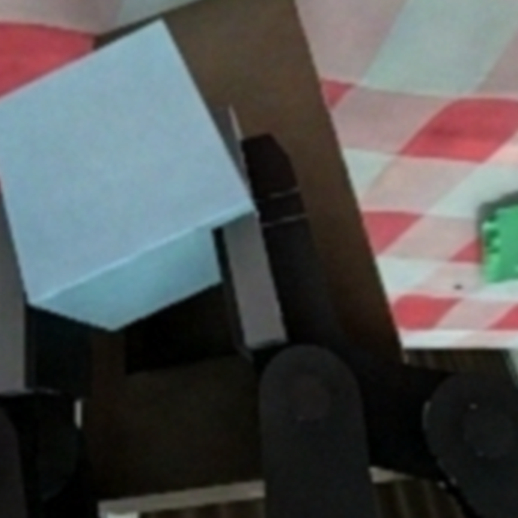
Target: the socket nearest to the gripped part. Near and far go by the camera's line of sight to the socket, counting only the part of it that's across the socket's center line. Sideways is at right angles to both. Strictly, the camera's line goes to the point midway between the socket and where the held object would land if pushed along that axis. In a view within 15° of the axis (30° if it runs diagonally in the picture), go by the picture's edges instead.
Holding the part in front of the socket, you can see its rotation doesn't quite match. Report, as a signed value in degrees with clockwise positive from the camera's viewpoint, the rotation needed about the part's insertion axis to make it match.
+14 degrees
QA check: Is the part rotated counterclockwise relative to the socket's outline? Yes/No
Yes
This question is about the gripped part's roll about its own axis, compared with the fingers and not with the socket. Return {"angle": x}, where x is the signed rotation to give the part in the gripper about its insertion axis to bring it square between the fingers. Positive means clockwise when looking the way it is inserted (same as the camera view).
{"angle": 13}
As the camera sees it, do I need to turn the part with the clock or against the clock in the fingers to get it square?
with
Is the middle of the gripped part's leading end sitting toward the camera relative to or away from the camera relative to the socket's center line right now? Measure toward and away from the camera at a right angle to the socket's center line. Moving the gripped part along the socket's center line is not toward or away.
Away
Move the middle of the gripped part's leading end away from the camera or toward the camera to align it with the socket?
Toward
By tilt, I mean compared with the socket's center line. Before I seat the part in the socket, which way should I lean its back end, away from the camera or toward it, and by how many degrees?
Away from the camera, by 14 degrees.
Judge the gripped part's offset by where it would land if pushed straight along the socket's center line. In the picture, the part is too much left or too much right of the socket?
Too much left
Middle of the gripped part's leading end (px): (161, 211)
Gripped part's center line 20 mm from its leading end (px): (131, 179)
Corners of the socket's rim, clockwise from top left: (122, 196), (284, 152), (327, 337), (124, 376)
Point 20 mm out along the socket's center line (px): (173, 211)
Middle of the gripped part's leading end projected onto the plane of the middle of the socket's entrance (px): (176, 229)
